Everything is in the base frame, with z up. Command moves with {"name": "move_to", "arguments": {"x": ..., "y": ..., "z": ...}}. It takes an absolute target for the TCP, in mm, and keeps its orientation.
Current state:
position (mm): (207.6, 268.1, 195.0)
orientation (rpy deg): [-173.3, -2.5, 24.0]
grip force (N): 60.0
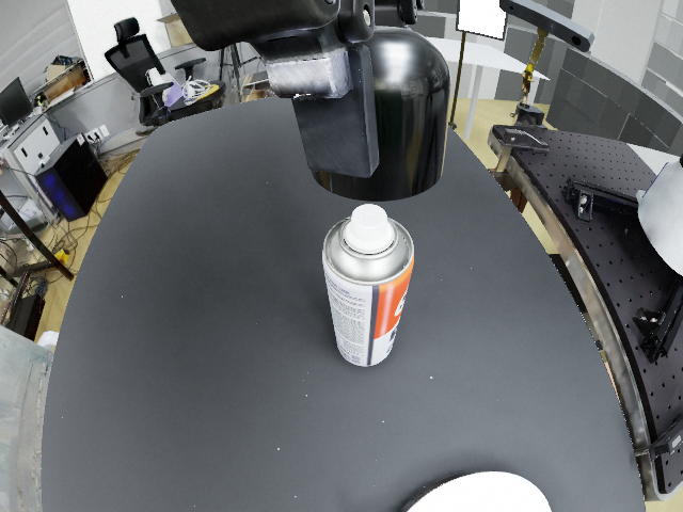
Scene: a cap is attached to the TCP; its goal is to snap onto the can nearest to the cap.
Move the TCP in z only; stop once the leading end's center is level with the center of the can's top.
{"name": "move_to", "arguments": {"x": 207.6, "y": 268.1, "z": 159.7}}

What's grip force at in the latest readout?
60.0 N

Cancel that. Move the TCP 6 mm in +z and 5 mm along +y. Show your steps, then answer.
Now at (207.6, 268.1, 195.0)
Move by (0.0, 5.0, 6.0)
x: 207.6 + 0.0 = 207.6
y: 268.1 + 5.0 = 273.1
z: 195.0 + 6.0 = 201.0
Final answer: {"name": "move_to", "arguments": {"x": 207.6, "y": 273.1, "z": 201.0}}
